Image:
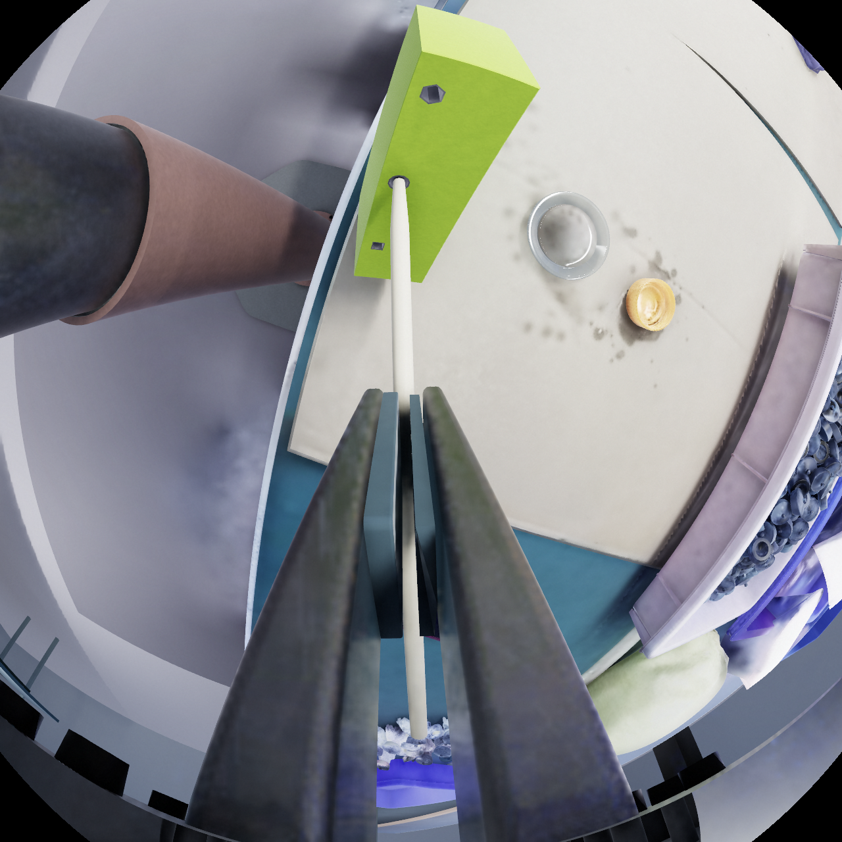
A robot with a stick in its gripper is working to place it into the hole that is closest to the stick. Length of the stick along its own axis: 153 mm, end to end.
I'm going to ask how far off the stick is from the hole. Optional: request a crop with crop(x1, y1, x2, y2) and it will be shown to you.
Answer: crop(330, 140, 460, 270)
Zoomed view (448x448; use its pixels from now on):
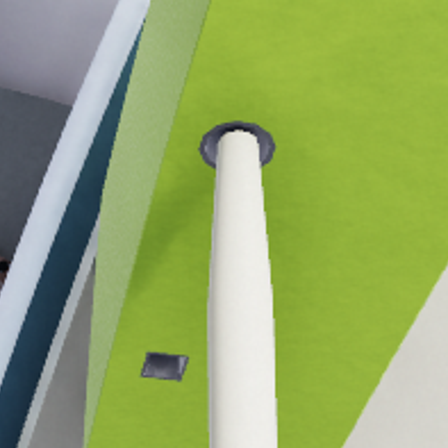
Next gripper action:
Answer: Tilt the stick's rear end 5° to the near side, pivoting on its leading end. Move the stick 4.1 mm to the far side. Then push it straight in.
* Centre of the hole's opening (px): (237, 148)
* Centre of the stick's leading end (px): (237, 140)
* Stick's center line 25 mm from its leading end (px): (241, 378)
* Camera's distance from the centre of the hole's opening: 11.8 cm
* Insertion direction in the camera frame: [-0.03, -0.98, 0.20]
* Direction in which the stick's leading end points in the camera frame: [-0.04, -0.99, 0.11]
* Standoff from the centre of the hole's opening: 3.5 mm
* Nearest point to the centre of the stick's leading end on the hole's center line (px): (237, 174)
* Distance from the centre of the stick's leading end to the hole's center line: 4.1 mm
